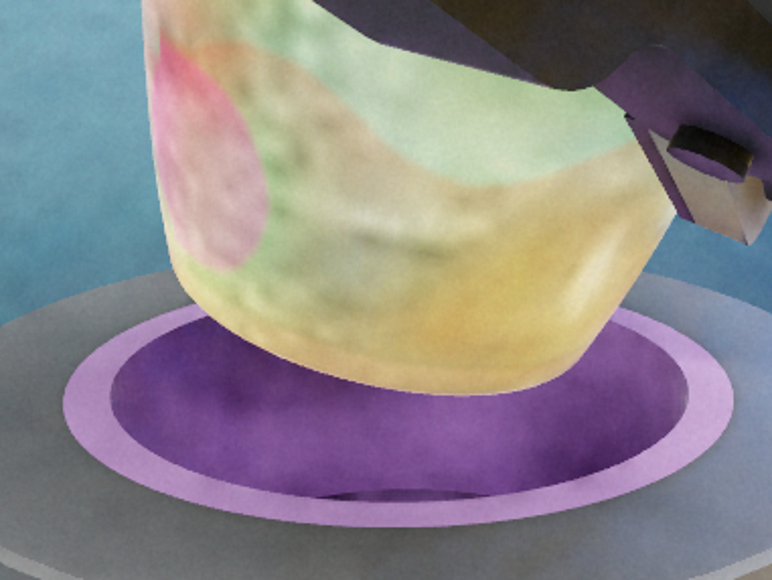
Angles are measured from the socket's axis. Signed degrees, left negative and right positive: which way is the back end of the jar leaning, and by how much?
+13°
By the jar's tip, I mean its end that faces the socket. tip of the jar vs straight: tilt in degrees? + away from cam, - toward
+6°
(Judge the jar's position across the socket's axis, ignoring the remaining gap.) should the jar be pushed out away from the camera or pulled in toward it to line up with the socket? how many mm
pulled in toward the camera, 4 mm
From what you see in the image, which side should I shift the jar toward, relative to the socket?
The right
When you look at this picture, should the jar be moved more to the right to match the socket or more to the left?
right
